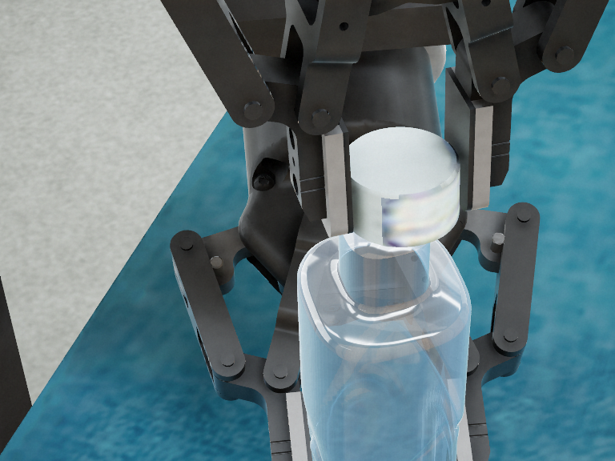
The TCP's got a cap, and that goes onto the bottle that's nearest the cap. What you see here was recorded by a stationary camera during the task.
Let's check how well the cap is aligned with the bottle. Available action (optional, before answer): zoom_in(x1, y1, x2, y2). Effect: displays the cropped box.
zoom_in(280, 70, 530, 320)
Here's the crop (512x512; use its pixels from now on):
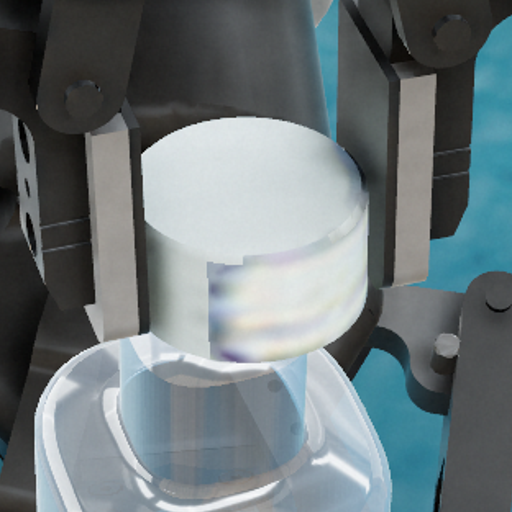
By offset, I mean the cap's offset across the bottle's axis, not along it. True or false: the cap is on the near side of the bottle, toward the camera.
False
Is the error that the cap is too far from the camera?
Yes
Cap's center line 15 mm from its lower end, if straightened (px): [248, 211]
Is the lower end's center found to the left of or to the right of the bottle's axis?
Right
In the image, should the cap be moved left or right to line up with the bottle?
Left
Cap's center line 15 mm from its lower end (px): [245, 202]
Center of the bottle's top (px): [213, 315]
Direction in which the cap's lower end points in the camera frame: [0.06, 0.78, 0.62]
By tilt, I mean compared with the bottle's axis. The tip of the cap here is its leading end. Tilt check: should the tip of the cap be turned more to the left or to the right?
left
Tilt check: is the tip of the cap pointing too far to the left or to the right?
right
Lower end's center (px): [247, 287]
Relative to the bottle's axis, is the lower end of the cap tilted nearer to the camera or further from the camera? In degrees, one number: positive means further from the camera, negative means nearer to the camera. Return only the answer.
-7
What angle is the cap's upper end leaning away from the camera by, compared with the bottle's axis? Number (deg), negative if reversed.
7
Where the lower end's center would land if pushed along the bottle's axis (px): [247, 298]
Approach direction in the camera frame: [0.03, 0.70, 0.72]
